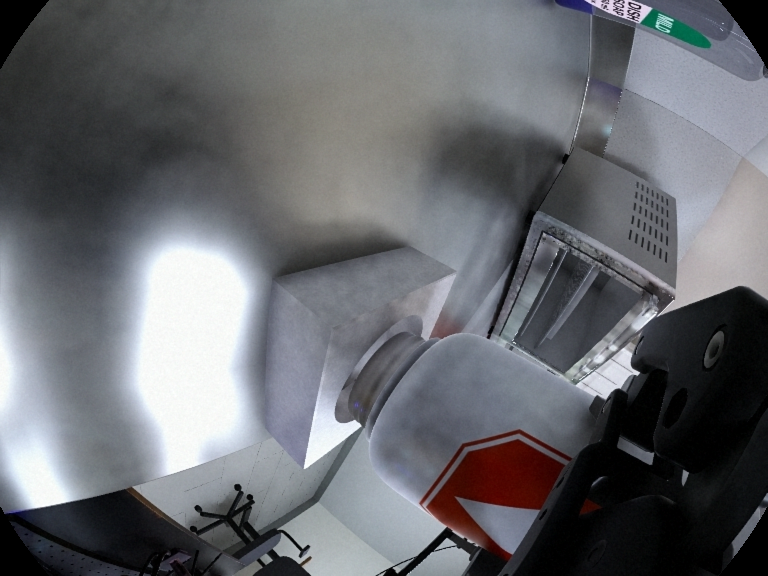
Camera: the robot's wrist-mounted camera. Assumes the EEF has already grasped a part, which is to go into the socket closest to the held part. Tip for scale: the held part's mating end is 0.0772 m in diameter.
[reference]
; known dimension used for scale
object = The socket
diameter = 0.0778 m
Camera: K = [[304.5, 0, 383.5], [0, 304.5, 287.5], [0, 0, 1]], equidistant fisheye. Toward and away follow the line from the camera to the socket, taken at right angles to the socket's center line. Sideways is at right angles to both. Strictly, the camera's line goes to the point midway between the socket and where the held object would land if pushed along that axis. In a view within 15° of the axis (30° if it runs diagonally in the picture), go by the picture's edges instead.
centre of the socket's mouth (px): (382, 372)
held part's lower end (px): (383, 375)
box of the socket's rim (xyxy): [334, 314, 422, 423]
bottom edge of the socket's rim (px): (341, 423)
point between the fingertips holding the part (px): (557, 487)
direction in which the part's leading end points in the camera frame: [-0.77, -0.42, 0.49]
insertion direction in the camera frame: [-0.76, -0.48, 0.44]
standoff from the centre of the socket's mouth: 3.7 mm
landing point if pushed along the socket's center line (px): (378, 371)
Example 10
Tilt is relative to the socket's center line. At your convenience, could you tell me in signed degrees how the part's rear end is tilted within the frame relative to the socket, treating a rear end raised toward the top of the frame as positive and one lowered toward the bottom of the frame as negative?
+2°
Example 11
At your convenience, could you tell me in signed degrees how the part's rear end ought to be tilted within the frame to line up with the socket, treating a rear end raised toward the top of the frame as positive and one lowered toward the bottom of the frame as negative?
-2°
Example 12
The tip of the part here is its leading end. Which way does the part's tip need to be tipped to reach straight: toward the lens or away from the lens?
Toward the lens, by 4°.
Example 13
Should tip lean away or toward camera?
toward
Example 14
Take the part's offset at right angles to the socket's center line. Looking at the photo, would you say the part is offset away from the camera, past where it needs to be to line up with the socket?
No
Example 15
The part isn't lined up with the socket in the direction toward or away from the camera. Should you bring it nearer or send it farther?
Farther
